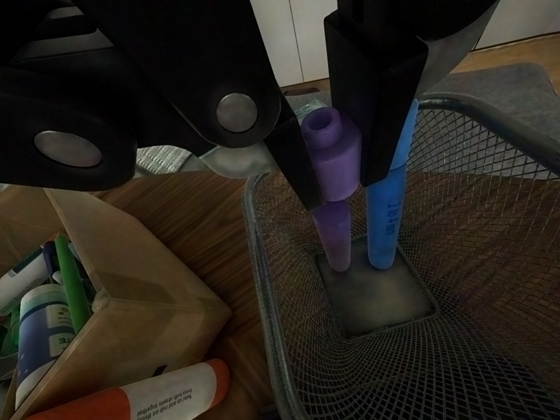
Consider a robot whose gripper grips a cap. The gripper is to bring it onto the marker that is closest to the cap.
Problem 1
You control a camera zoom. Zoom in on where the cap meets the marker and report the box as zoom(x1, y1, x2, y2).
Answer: zoom(260, 40, 480, 260)
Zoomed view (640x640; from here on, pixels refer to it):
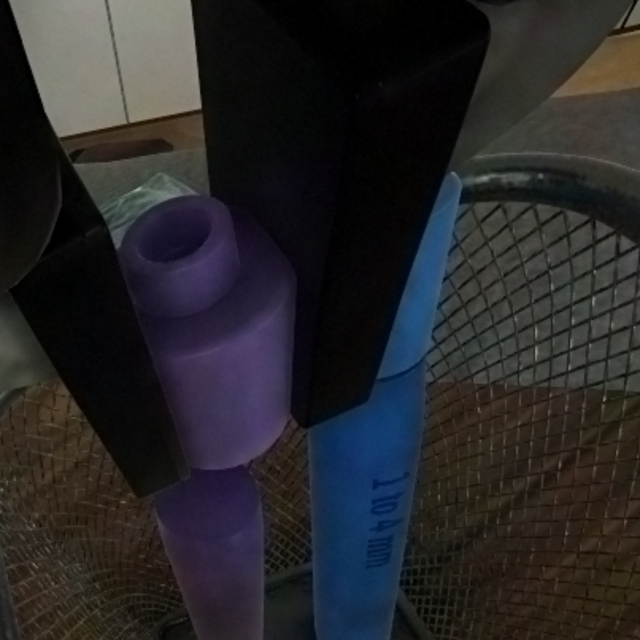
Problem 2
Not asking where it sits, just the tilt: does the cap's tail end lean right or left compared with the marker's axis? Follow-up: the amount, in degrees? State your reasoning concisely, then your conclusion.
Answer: Lower end at [217, 414]
20 mm back along its center line: [188, 287]
If it were straight, that would be at [207, 274]
The difference has a component of 20.6 px left
At about 11.93 px/mm, that's 20.6 / 11.93 = 1.7 mm
Its tail end leans asin(1.7 / 20) = 5° that way, so its lower end points right
So: left, 5 deg
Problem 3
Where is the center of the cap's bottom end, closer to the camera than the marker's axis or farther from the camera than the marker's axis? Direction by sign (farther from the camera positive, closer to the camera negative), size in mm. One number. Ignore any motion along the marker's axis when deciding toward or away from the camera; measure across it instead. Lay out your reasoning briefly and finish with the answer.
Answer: Lower end at [217, 414], marker at [205, 495]
Gap along the axis ≈ 20.4 mm
Pushed straight on, it lands at [223, 497]
Its miss has a component of 3.8 px closer to the camera
Scale that way ≈ 5.8 px/mm
Offset = 3.8 / 5.8 = 0.7 mm
So: -0.7
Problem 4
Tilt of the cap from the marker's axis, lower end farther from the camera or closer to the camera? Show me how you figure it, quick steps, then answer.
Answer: If it were straight, the cap would be seen about 38° from end-on
It's seen about 35° from end-on
Its tail end leans 38 - 35 = 3° closer to the camera, so its lower end points farther from the camera
So: farther
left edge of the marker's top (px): [152, 500]
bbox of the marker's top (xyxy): [153, 452, 260, 542]
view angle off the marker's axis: 30 deg
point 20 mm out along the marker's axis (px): [194, 414]
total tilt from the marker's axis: 6 deg
